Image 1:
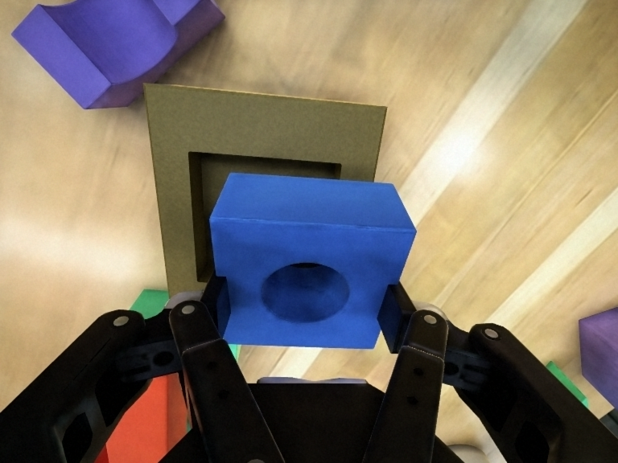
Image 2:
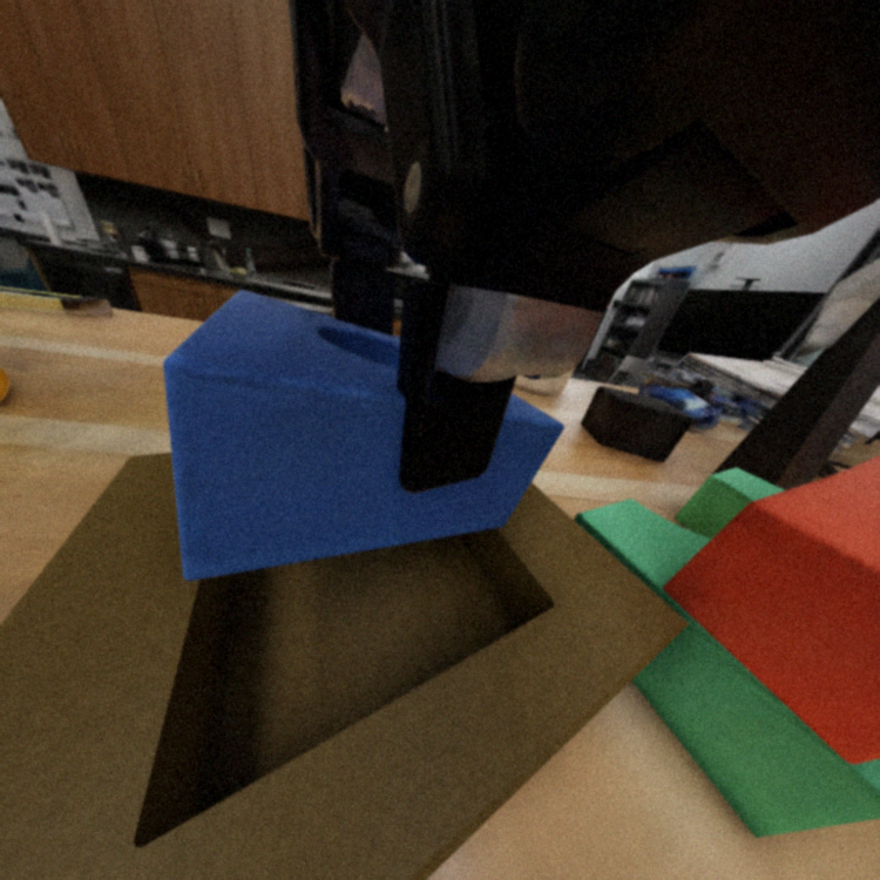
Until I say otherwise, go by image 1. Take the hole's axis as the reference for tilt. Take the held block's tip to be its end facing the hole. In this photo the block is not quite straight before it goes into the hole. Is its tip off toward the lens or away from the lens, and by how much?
Toward the lens, 12°
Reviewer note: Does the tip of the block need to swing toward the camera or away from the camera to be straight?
The tip needs to swing 12° away from the camera.
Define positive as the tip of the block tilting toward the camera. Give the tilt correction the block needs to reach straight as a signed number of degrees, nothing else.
-12
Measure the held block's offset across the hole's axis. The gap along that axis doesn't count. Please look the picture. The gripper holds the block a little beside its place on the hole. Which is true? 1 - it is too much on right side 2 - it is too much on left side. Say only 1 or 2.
1
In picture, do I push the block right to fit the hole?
No
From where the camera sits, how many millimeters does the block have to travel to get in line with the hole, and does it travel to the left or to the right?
23 mm, to the left
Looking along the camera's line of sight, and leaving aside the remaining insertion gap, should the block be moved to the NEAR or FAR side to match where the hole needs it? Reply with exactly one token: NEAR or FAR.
NEAR
